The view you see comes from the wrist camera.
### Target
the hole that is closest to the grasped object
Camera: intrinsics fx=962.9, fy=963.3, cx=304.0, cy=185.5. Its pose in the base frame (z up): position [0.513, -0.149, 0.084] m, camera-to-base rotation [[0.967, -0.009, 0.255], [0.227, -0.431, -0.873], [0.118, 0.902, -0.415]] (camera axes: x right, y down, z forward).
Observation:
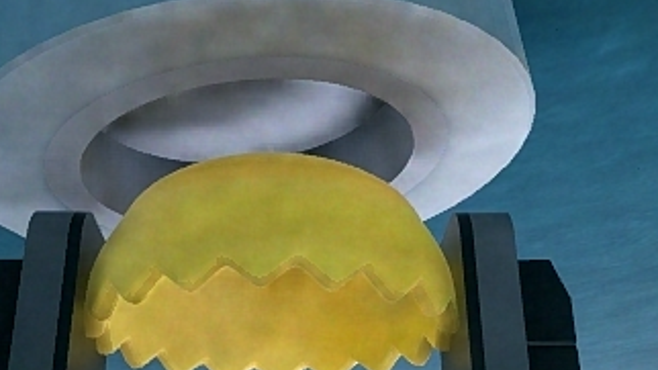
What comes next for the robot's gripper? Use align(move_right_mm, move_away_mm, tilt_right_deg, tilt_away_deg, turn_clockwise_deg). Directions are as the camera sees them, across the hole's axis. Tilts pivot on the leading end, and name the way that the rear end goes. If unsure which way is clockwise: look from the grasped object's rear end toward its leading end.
align(-2.8, 2.5, 7, 0, 0)
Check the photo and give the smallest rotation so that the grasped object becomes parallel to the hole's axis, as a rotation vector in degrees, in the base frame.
[-1, 6, 0]
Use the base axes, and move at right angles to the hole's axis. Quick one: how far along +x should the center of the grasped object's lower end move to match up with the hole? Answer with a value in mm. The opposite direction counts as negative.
-2.1
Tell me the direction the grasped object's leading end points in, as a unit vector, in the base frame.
[0.11, 0.02, -0.99]
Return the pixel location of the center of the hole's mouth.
(250,166)
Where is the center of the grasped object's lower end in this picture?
(273,195)
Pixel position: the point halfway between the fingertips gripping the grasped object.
(273,268)
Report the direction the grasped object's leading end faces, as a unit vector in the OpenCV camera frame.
[0.00, -0.91, 0.42]
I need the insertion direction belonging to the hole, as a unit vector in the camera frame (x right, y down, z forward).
[-0.12, -0.90, 0.42]
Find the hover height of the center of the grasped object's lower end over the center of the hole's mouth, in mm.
5.9
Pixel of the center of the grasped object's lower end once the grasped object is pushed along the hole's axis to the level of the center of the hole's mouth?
(269,156)
